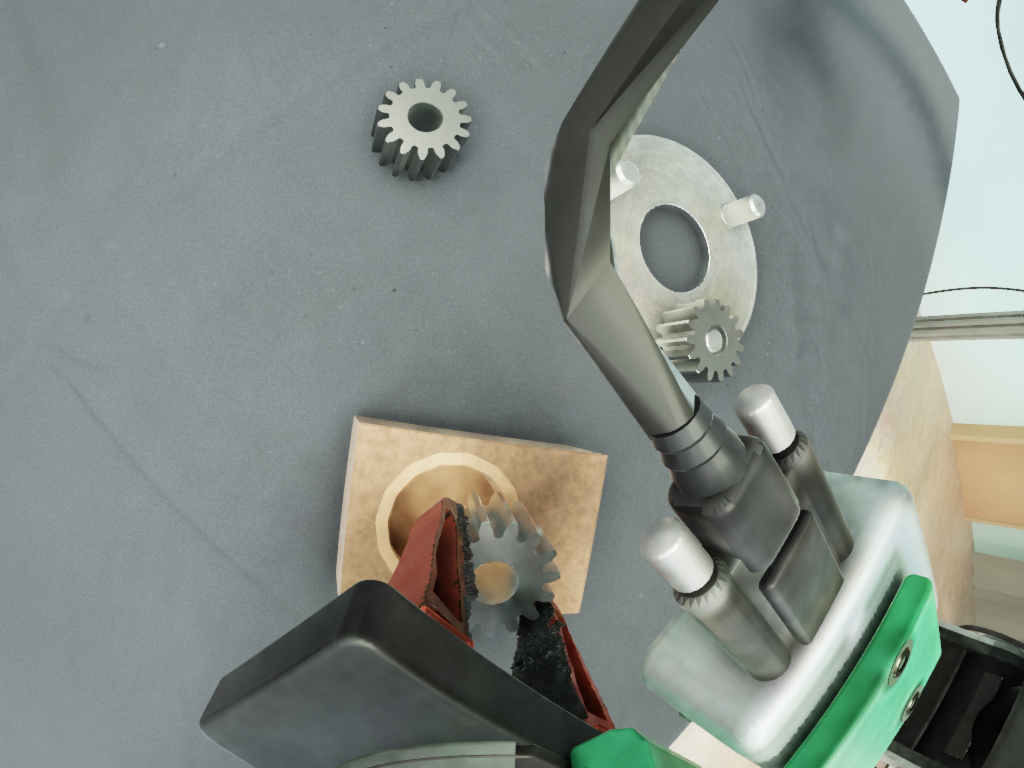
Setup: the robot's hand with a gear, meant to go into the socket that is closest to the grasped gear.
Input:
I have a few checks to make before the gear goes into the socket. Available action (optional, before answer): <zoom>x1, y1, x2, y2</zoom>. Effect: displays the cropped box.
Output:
<zoom>350, 390, 590, 630</zoom>
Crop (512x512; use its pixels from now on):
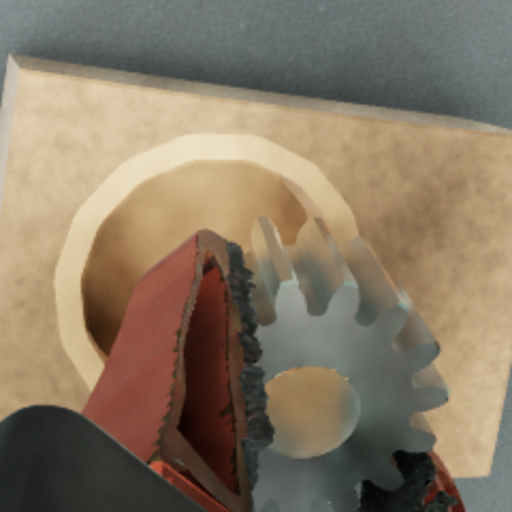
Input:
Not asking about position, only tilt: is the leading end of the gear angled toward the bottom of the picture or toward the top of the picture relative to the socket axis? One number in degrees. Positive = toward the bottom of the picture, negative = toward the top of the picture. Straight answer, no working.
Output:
-9
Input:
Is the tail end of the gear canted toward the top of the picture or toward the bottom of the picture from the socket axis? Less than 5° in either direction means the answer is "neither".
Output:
down
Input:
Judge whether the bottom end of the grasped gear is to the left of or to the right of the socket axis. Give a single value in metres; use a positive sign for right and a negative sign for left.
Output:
+0.0064
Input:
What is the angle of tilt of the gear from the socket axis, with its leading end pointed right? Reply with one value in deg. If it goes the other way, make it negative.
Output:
+9
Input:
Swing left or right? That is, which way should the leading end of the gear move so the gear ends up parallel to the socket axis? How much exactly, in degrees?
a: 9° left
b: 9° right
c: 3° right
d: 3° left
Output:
a
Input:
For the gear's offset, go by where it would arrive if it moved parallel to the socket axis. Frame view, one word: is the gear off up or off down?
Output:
down
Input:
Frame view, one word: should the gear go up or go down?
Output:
up
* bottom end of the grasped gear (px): [278, 333]
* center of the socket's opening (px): [216, 291]
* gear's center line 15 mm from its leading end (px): [294, 377]
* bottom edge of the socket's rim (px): [219, 416]
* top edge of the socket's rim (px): [213, 157]
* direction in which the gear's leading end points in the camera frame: [-0.21, -0.15, 0.97]
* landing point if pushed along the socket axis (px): [251, 305]
